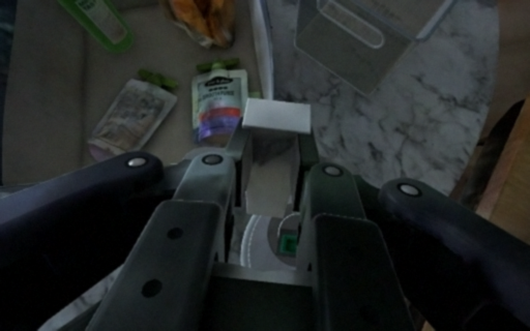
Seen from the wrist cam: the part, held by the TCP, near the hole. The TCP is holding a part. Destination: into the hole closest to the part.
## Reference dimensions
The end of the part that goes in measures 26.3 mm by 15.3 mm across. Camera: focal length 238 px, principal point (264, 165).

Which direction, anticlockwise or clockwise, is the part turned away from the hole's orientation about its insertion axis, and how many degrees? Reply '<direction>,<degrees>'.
anticlockwise,5

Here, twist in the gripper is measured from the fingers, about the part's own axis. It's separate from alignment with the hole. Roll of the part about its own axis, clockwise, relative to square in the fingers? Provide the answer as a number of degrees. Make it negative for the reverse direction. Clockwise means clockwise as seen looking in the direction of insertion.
1

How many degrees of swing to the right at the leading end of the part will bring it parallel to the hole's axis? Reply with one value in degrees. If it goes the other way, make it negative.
19

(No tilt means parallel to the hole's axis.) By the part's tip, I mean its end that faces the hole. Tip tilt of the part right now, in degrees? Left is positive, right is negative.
+19°

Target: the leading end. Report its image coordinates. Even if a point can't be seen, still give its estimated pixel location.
(266, 206)

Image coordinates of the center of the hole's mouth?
(295, 244)

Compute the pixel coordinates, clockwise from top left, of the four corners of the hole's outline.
(284, 236), (308, 239), (306, 254), (282, 250)

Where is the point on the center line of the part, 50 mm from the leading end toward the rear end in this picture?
(270, 172)

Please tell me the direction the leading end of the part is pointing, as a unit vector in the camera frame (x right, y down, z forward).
[-0.04, 0.53, 0.85]

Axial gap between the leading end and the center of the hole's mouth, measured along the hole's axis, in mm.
Hard to tell at this size: roughly 93 to 122 mm. A closer look would help.

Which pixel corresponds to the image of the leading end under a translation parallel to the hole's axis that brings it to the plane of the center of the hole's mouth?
(295, 244)
